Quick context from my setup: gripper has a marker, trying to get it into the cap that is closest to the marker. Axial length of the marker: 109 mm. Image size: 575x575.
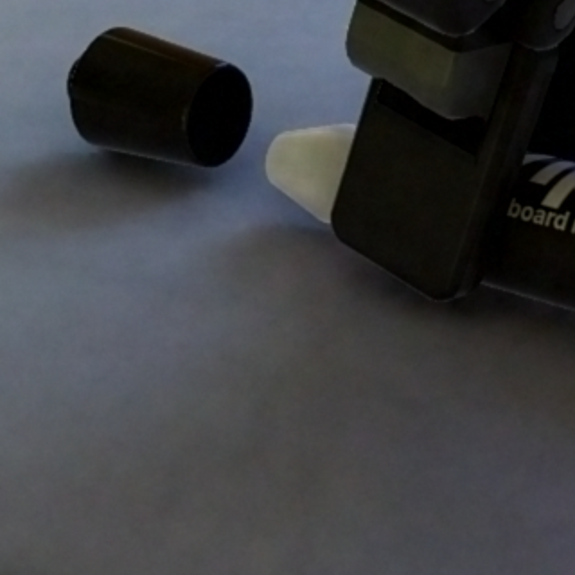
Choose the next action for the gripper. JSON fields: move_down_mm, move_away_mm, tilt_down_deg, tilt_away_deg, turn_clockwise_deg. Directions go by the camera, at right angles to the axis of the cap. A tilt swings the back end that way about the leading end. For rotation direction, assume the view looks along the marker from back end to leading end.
{"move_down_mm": -3.5, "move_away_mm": 2.9, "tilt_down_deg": 1, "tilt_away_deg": 1, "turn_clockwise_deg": 0}
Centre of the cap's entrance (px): (219, 116)
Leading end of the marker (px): (283, 158)
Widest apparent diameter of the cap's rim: 96 px
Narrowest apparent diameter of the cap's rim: 59 px
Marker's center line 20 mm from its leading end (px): (395, 188)
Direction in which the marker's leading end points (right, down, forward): [-0.72, -0.17, 0.67]
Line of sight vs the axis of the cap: 52°
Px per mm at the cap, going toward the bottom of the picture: 6.6
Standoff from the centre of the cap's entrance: 15.7 mm
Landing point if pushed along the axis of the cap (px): (201, 135)
